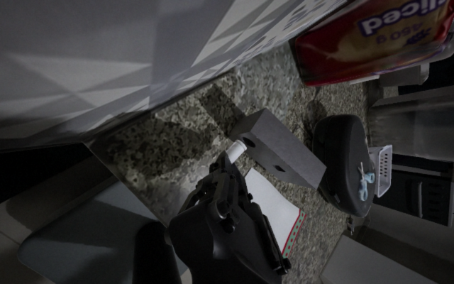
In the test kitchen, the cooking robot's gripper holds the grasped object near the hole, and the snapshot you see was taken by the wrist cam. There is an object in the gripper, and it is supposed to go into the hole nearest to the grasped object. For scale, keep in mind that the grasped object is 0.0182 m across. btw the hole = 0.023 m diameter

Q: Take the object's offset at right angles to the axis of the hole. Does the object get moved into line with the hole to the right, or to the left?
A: right
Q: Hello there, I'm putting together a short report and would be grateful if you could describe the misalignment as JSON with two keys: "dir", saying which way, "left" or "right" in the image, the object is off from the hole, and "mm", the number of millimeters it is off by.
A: {"dir": "left", "mm": 5.6}
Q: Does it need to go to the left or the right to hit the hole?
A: right
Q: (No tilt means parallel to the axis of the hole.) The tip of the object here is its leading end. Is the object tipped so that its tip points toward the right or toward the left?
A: Its tip points toward the right.
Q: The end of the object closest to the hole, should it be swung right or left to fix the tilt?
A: It should be swung left.
